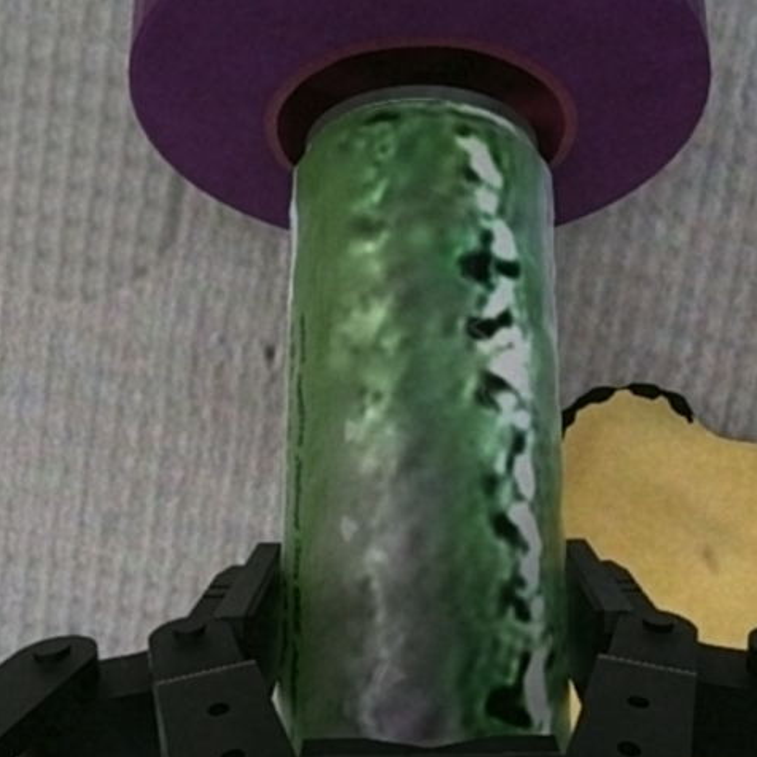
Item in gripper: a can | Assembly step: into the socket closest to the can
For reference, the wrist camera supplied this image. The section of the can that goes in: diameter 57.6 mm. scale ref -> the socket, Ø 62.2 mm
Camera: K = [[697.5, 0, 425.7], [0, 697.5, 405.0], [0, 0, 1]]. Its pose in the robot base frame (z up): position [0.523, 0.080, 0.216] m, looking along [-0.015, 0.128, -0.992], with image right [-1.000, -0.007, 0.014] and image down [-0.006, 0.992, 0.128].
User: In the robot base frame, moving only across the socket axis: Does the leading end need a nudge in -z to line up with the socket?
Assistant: no
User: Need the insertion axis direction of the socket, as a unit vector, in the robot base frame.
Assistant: [0.02, -0.95, -0.30]
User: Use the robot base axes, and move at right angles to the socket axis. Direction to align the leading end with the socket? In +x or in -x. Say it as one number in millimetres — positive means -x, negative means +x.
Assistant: -0.2
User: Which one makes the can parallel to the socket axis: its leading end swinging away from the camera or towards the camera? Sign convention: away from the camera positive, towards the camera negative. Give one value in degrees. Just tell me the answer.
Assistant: 0
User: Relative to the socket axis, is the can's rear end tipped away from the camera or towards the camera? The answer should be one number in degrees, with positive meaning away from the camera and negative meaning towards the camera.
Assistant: 0
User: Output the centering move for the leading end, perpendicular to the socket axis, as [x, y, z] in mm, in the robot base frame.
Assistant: [0.2, -1.3, 4.2]
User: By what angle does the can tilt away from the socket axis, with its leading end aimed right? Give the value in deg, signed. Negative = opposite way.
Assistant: 0
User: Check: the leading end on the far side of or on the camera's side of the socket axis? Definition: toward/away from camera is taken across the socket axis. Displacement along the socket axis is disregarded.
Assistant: far side
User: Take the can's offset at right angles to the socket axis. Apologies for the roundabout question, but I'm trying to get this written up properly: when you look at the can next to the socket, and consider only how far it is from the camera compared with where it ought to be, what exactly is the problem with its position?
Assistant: It's too far from the camera
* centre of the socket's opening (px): x=421, y=142
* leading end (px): x=421, y=156
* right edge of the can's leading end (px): x=536, y=155
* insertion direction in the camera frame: [-0.01, -0.98, 0.18]
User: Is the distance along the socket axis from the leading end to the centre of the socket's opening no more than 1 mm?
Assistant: yes
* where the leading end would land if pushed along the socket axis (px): x=421, y=153
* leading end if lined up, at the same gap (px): x=421, y=145
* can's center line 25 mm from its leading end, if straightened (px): x=422, y=260
